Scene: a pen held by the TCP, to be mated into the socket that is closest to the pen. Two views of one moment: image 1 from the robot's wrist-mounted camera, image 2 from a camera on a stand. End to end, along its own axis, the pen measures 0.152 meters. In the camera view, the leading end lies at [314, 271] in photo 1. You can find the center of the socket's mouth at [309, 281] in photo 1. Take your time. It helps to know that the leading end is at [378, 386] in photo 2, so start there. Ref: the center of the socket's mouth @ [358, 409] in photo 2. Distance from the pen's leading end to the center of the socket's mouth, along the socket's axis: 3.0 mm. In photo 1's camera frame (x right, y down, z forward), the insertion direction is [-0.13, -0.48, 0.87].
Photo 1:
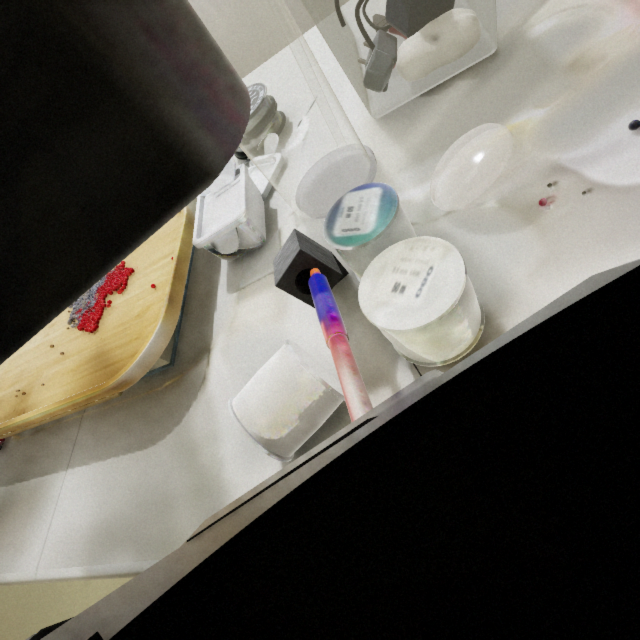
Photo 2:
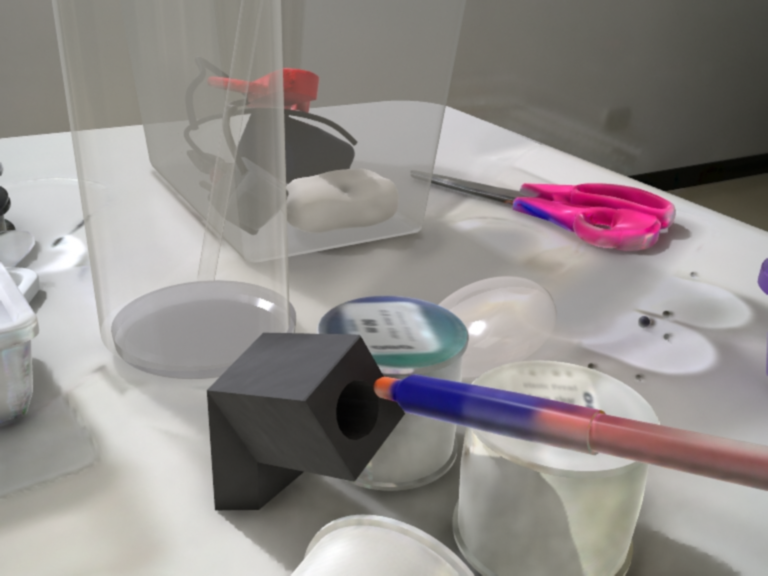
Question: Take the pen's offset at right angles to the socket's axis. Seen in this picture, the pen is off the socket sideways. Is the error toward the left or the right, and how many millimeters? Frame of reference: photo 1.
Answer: Toward the right, 5 mm

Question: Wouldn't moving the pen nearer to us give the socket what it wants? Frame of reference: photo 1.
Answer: No

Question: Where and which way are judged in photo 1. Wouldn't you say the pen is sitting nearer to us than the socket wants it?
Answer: Yes

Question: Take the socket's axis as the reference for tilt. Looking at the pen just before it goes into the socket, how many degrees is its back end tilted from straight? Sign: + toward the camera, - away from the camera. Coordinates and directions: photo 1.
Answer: -5°
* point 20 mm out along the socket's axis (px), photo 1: [313, 296]
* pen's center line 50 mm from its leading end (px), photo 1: [332, 322]
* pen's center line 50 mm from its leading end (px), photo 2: [542, 421]
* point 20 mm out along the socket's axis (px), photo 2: [415, 416]
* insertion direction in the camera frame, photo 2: [-0.73, 0.02, 0.68]
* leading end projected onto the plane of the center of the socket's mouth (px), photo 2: [370, 385]
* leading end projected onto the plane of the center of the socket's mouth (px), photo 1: [314, 269]

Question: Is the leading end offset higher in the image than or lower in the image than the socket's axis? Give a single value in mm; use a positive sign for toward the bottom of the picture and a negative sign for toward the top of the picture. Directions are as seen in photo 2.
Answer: -7

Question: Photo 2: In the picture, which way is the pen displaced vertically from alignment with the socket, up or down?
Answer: Up
